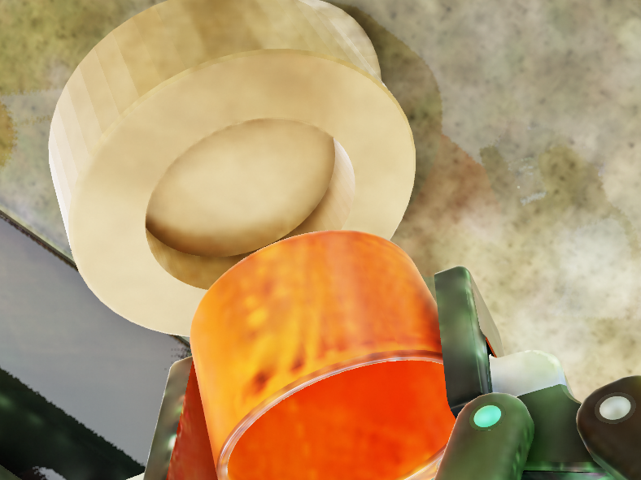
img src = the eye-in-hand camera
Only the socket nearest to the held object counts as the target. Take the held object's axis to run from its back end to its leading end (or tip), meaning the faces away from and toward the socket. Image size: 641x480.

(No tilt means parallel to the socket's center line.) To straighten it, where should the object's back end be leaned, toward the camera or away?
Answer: It should be leaned toward the camera.

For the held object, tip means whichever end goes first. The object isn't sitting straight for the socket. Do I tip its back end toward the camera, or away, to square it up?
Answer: Toward

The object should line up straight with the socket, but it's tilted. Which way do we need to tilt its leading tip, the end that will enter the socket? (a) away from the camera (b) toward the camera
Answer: a

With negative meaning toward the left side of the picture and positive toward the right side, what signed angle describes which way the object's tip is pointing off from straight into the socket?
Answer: +5°
